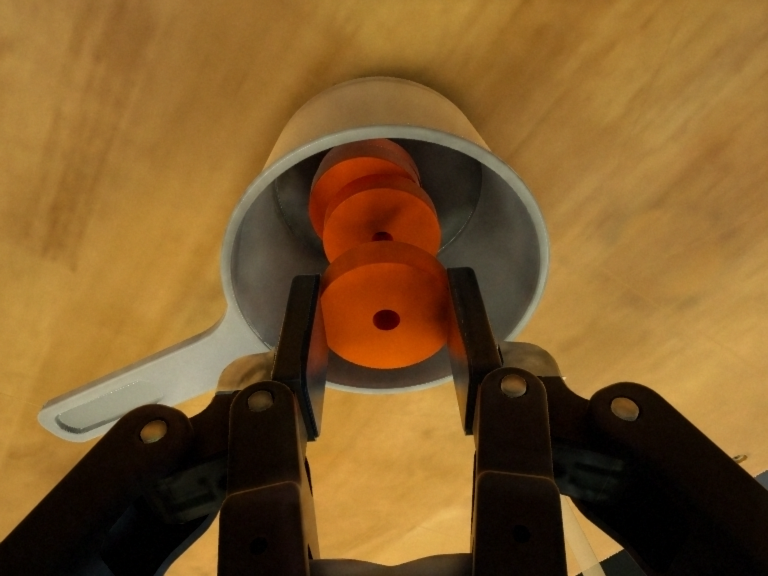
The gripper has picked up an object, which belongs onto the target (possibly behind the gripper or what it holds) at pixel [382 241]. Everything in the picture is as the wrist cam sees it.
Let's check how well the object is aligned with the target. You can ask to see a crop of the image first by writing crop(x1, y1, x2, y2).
crop(260, 100, 500, 340)
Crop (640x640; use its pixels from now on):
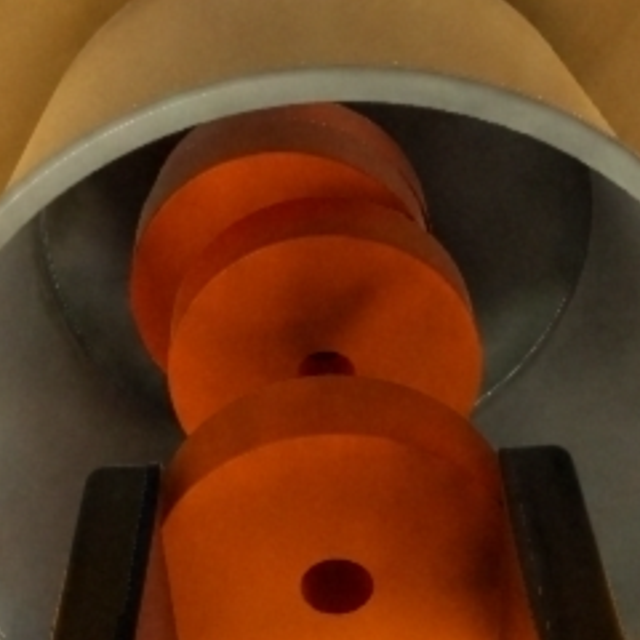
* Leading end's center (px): (335,523)
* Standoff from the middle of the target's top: 24.6 mm
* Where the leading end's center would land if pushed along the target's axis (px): (325,392)
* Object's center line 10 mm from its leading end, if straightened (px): (340,586)

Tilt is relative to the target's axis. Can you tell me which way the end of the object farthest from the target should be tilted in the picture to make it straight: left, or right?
Right
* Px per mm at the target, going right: 8.6
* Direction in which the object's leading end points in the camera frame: [-0.01, -0.61, 0.79]
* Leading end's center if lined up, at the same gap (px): (336,507)

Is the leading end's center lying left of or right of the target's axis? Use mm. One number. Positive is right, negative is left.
-0.2

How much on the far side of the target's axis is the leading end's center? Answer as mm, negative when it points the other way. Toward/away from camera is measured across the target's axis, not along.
1.9

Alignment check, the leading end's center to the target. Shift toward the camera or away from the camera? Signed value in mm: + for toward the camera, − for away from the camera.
1.9
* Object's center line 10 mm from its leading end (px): (336,587)
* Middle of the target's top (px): (325,378)
